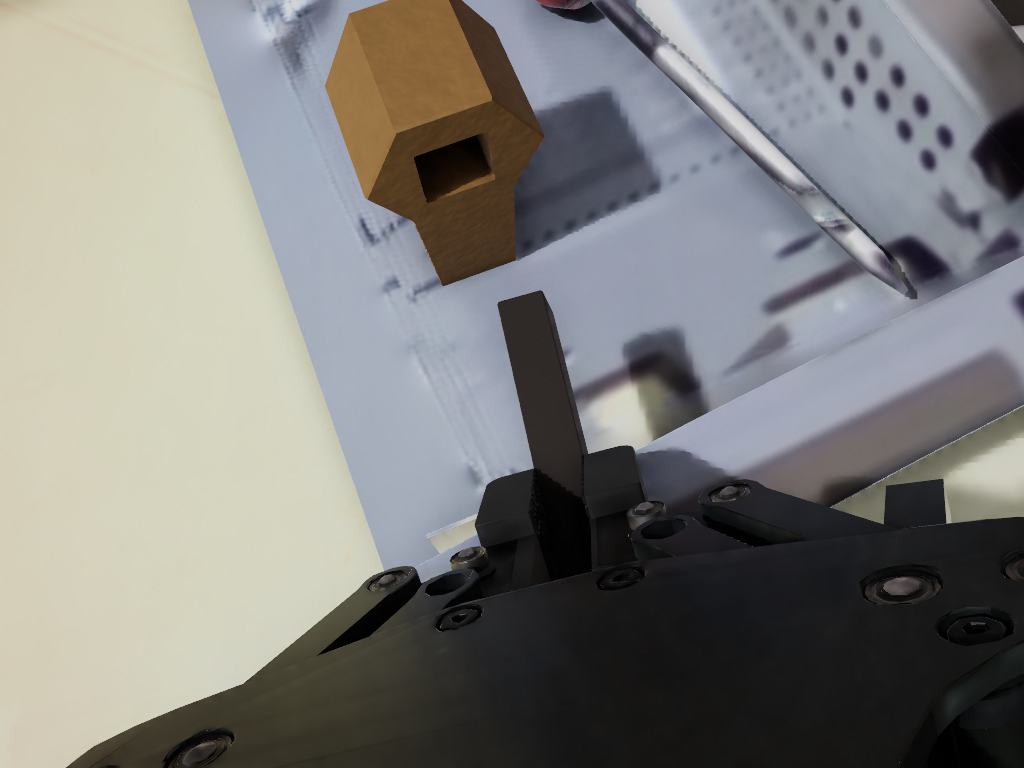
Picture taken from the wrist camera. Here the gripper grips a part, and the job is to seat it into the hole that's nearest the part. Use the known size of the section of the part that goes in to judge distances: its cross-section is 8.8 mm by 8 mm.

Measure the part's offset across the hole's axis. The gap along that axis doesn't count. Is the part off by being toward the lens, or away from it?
Away from the lens, 3 mm.

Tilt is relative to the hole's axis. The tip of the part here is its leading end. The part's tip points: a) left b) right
b

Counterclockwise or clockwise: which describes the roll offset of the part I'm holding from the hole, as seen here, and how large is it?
Counterclockwise, 10°.

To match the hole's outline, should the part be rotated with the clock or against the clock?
with

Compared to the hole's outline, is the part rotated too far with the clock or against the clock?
against

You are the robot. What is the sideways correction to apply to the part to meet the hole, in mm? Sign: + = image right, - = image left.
-2 mm

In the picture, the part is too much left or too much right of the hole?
Too much right
